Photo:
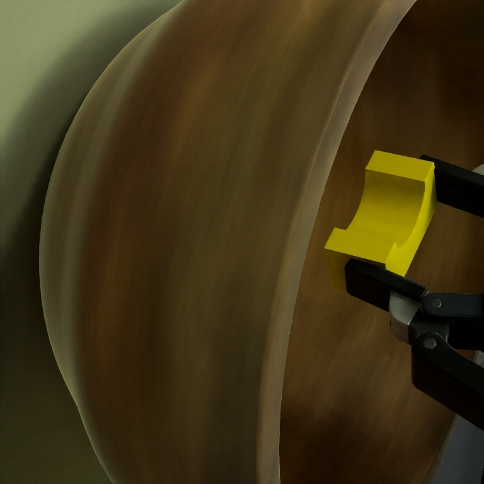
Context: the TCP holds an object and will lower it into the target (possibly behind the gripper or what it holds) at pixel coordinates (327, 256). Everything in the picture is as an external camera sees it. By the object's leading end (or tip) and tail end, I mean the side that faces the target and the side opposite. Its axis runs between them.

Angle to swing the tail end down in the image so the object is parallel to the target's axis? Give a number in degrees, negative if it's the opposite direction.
0

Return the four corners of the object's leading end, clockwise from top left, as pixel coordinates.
(374, 149), (381, 191), (332, 287), (322, 247)

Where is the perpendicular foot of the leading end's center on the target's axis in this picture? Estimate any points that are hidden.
(342, 260)

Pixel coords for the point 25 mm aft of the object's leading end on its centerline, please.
(404, 230)

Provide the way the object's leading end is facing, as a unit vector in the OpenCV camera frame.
[-0.88, -0.23, 0.42]

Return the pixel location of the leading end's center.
(353, 218)

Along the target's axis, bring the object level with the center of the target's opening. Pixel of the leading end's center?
(339, 214)

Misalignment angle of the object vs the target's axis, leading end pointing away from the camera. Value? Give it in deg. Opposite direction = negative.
-1

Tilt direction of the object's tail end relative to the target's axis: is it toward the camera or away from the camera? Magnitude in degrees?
Away, 1 deg

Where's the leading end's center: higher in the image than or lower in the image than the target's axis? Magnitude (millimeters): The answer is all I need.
Higher, 19.9 mm

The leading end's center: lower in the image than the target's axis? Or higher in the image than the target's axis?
Higher

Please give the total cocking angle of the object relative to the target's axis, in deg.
2 deg
